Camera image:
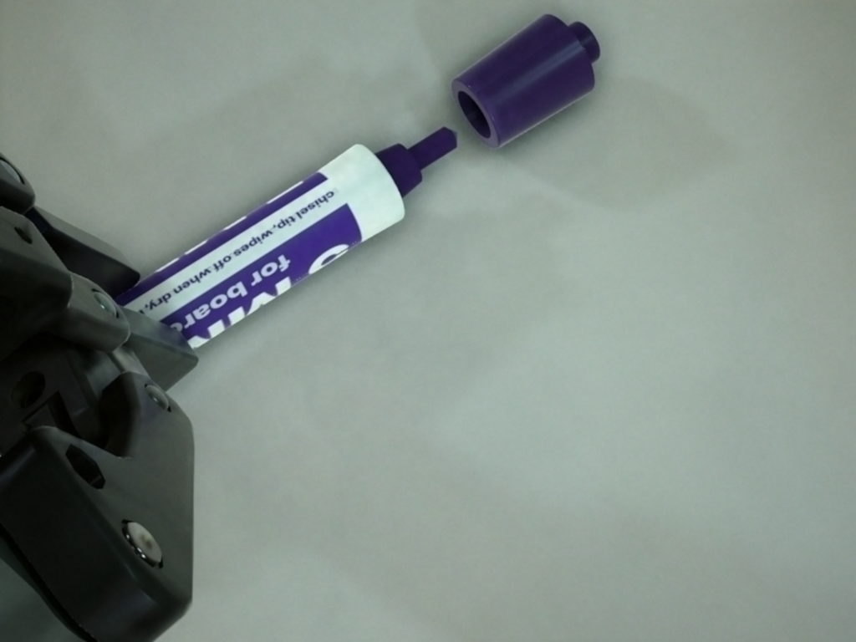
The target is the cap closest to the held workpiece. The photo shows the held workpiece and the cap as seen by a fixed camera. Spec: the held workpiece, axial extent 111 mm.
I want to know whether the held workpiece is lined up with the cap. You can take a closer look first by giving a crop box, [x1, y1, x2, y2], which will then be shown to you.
[360, 40, 570, 250]
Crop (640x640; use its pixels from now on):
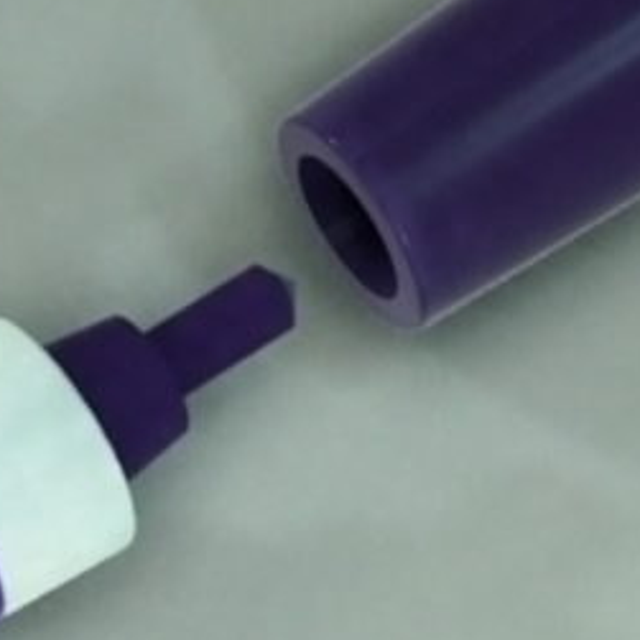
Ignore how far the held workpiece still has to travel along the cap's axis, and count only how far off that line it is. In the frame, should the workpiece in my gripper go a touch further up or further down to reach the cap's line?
up
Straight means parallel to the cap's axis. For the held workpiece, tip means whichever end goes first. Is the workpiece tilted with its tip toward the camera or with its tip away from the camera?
It's tilted 4.0° with its tip away from the camera.
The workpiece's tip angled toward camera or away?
away
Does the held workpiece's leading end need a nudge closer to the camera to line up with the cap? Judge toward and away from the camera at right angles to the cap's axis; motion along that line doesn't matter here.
No
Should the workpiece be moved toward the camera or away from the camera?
away from the camera
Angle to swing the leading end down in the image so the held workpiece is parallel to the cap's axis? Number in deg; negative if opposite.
-1.2
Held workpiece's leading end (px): (296, 281)
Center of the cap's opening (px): (347, 227)
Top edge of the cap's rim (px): (301, 155)
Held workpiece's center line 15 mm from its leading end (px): (110, 398)
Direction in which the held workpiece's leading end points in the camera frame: [0.80, -0.54, 0.25]
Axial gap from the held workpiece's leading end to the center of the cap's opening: 5.7 mm
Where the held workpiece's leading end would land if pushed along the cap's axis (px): (366, 235)
